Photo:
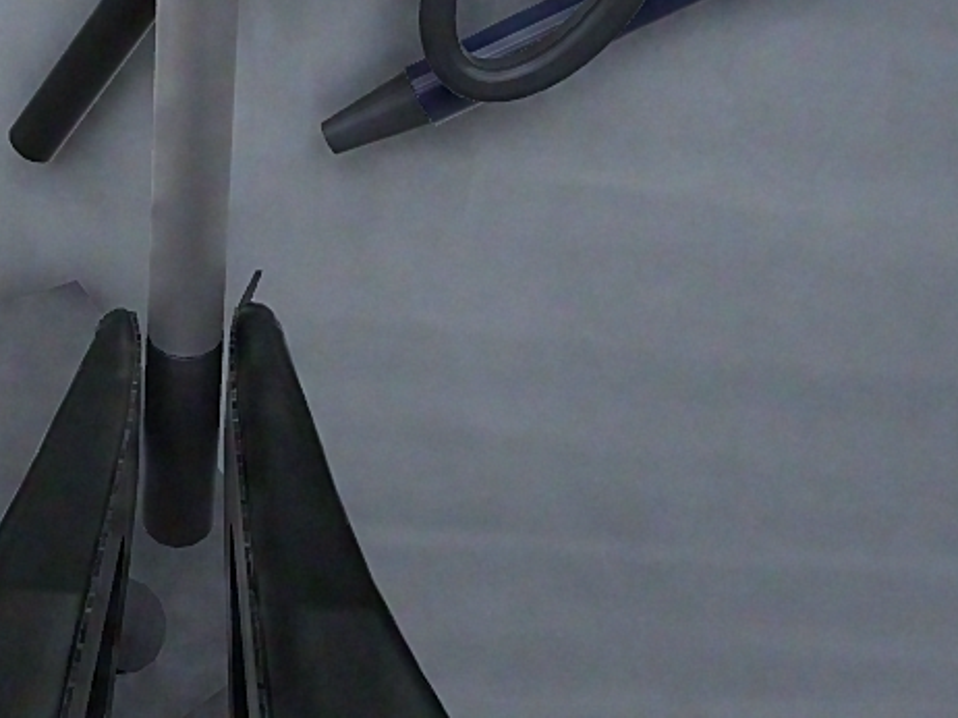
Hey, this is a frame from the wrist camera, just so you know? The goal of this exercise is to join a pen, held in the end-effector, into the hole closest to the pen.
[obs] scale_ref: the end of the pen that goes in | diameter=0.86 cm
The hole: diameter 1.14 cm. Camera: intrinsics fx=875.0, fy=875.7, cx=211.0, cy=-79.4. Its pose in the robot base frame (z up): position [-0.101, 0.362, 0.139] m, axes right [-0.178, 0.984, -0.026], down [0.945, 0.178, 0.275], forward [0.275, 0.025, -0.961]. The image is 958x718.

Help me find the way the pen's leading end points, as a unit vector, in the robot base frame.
[0.99, 0.14, 0.08]

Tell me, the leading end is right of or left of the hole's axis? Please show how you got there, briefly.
Leading end at [178, 516], hole at [121, 623]
Gap along the axis ≈ 20.7 mm
Pushed straight in, it lands at [149, 646]
Its miss has a component of 32.5 px right
Scale that way ≈ 8.25 px/mm
Offset = 32.5 / 8.25 = 3.9 mm
Answer: right

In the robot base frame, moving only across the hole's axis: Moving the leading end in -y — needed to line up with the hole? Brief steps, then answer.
Move right ≈ -3.9 mm, along [0.00, 0.99, 0.11]
Move away from the camera ≈ 1.7 mm, along [0.00, 0.11, -0.99]
y: -3.9 × 0.99 + 1.7 × 0.11 = -3.7 mm
Answer: yes

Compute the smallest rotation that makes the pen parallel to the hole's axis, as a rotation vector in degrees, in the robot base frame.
[0, 5, -8]

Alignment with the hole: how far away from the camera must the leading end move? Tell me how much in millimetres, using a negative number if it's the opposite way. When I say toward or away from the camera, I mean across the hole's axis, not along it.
1.7

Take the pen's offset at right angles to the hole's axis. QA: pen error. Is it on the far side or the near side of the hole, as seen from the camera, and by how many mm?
Near side, 1.7 mm

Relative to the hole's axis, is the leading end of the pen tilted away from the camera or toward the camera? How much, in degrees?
toward, 4°

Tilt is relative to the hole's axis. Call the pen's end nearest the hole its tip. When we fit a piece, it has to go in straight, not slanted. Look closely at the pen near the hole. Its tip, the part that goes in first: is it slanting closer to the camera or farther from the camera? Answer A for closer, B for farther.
A

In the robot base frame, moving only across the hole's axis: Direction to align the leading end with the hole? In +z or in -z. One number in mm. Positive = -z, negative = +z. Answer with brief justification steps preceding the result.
Move right ≈ -3.9 mm, along [0.00, 0.99, 0.11]
Move away from the camera ≈ 1.7 mm, along [0.00, 0.11, -0.99]
z: -3.9 × 0.11 + 1.7 × -0.99 = -2.1 mm
Answer: 2.1

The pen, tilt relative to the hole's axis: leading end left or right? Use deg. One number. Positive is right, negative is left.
9

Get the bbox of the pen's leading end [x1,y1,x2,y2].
[141, 484, 215, 549]

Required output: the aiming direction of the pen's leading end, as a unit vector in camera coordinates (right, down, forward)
[-0.04, 0.98, 0.20]
